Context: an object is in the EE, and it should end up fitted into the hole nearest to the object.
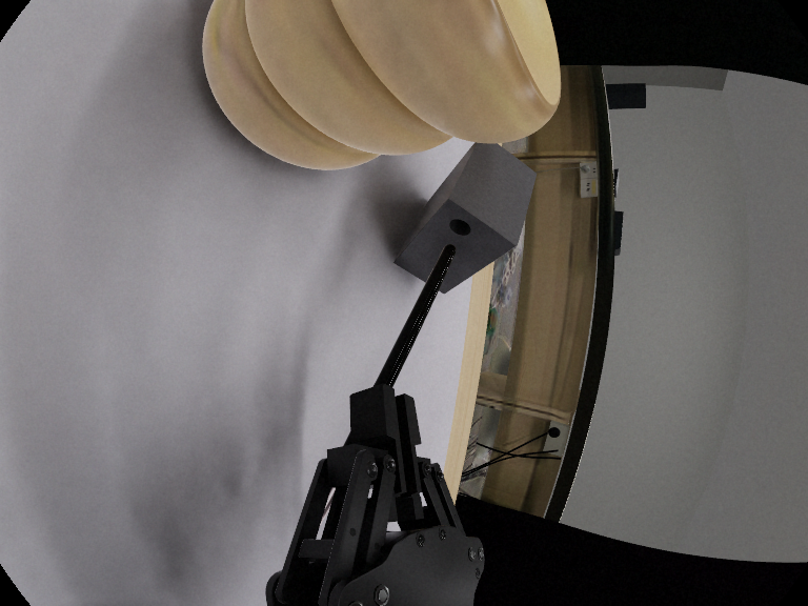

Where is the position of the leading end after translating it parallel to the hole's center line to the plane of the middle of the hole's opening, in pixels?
[456, 235]
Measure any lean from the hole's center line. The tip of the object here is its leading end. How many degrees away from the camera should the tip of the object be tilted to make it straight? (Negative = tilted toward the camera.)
8°
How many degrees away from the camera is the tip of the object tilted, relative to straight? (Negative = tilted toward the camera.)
-8°
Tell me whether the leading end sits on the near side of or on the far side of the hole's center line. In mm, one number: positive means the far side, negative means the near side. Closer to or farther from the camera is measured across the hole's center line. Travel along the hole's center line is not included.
+6.3
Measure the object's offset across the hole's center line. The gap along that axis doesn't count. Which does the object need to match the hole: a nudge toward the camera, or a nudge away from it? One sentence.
It needs a nudge toward the camera.
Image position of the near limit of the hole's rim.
[463, 220]
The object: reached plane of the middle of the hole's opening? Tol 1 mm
No
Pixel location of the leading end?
[452, 245]
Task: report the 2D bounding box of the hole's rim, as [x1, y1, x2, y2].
[449, 219, 470, 235]
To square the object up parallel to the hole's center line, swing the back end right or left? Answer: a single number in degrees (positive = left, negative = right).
-1
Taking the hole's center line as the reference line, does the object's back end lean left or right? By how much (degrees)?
1 degree left
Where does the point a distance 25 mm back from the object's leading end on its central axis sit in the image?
[428, 294]
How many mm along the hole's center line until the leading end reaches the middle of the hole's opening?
5.9 mm
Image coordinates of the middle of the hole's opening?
[460, 227]
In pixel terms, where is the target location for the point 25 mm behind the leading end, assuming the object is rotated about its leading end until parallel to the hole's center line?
[431, 291]
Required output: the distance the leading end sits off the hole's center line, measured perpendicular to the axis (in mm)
6.3
